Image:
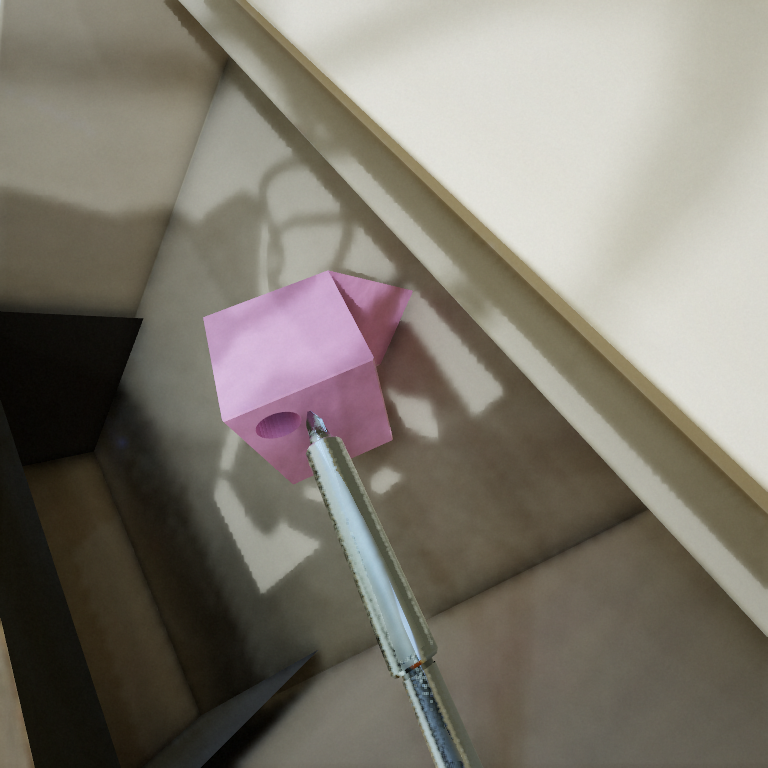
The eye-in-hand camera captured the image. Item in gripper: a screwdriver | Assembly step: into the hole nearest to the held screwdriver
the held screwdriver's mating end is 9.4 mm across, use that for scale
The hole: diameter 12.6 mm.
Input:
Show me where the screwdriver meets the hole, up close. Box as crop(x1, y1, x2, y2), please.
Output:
crop(230, 310, 430, 510)
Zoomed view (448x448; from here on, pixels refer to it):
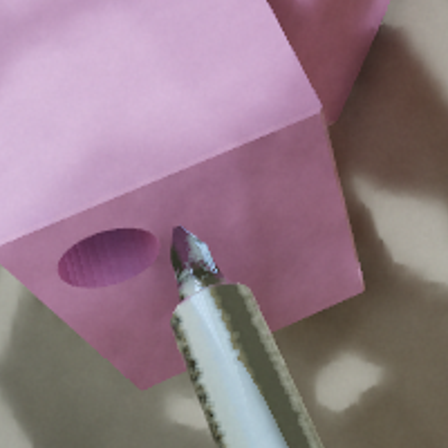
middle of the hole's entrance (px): [110, 259]
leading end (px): [177, 228]
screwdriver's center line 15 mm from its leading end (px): [222, 336]
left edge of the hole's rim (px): [58, 275]
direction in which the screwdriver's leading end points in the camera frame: [-0.44, -0.72, 0.53]
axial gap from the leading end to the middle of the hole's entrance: 0.0039 m
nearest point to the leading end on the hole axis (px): [117, 285]
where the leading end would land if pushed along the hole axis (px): [168, 202]
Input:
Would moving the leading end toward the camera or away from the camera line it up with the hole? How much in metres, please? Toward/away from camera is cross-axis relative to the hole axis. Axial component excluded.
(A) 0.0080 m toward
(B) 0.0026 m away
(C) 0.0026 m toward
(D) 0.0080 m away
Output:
D
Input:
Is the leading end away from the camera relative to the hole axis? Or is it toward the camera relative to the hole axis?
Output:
toward
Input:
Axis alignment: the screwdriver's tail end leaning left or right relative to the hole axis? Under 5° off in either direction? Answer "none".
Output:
none
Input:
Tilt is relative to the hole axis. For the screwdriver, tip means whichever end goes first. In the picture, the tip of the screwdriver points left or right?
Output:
left
